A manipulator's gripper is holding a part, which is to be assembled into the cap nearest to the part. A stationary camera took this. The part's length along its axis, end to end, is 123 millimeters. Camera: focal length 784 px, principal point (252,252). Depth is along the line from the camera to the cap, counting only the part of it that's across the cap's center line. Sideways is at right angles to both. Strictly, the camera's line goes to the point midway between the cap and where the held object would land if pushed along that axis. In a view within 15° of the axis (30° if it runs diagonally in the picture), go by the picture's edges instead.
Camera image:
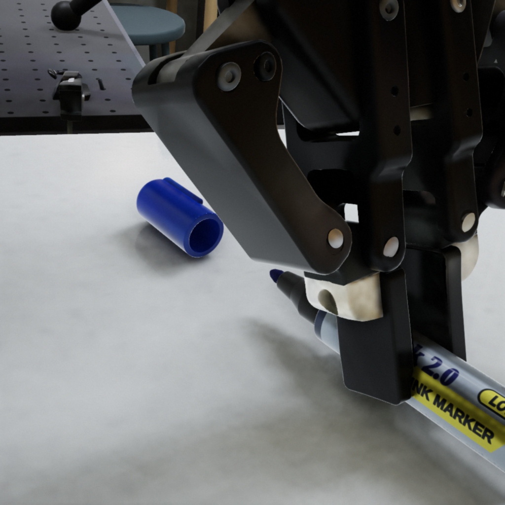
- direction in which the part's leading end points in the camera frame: [-0.62, -0.41, 0.66]
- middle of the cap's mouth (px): (204,235)
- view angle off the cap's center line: 46°
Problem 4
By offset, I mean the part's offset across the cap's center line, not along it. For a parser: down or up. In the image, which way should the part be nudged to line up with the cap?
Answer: down
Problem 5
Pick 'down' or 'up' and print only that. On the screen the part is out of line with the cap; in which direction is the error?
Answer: up
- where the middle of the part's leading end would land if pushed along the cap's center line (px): (210,227)
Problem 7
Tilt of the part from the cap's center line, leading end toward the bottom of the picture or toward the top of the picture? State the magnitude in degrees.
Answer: 1° down
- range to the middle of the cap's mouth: 28.3 cm
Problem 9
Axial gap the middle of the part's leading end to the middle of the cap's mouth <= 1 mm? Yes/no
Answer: no
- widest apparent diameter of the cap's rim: 38 px
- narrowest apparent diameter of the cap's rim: 26 px
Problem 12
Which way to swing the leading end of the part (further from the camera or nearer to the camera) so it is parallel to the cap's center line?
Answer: nearer
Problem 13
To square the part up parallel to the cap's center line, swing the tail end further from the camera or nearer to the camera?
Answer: further
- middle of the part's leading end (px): (270,271)
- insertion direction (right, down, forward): [-0.62, -0.44, 0.64]
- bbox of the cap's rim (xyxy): [189, 218, 219, 252]
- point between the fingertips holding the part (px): (403,379)
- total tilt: 2°
